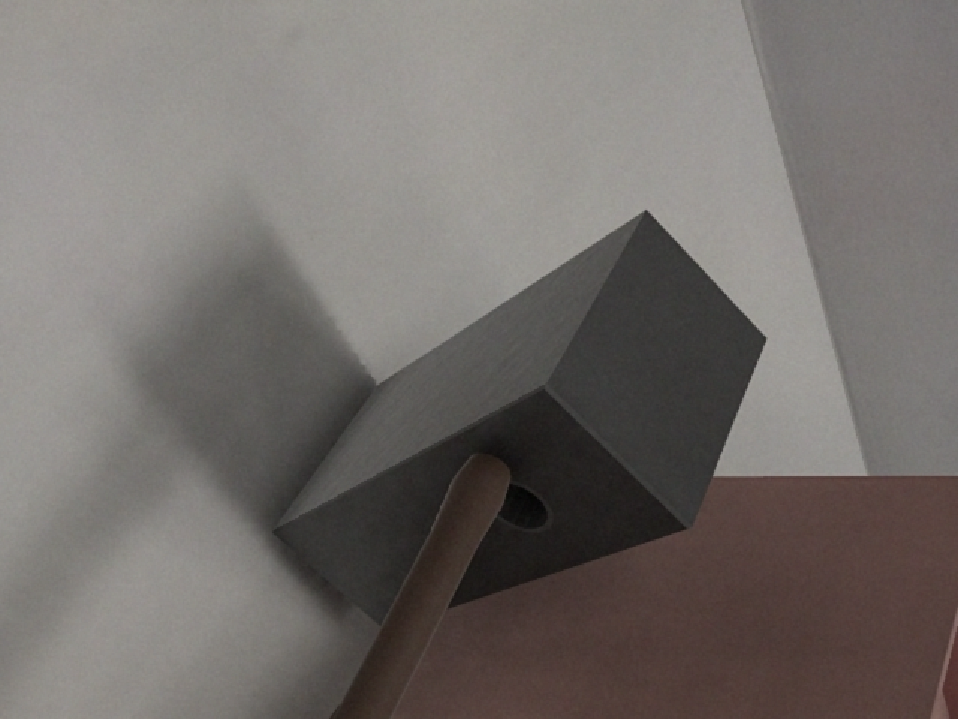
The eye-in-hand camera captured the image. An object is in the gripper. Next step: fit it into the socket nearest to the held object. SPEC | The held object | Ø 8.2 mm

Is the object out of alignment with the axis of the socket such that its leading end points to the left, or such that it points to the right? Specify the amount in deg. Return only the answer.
2 deg left
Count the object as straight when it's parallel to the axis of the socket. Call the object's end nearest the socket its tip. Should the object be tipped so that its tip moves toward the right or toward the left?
Its tip should move toward the right.
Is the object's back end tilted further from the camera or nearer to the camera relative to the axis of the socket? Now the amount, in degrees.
1 deg further
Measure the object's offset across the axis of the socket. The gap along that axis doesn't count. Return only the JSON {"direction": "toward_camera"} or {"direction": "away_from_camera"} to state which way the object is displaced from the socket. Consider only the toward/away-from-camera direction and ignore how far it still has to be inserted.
{"direction": "toward_camera"}
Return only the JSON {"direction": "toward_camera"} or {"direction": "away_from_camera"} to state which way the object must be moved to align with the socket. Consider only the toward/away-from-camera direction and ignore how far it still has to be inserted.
{"direction": "away_from_camera"}
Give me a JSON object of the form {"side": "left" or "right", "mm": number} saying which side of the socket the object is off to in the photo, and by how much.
{"side": "left", "mm": 6.5}
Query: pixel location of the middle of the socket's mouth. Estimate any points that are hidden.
[517, 506]
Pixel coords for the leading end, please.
[489, 468]
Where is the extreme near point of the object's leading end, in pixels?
[496, 456]
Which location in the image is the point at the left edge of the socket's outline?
[489, 489]
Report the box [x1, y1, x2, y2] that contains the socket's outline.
[488, 483, 547, 528]
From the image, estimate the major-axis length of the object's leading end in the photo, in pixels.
48
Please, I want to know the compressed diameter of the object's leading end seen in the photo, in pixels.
27
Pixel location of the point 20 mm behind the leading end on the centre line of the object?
[434, 575]
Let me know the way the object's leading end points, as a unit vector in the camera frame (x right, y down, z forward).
[0.39, -0.68, 0.63]
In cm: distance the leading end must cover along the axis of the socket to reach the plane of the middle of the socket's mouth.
0.15 cm
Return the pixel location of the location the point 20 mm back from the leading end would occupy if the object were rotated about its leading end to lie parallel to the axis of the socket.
[430, 571]
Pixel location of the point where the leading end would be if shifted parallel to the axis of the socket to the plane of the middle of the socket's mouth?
[493, 461]
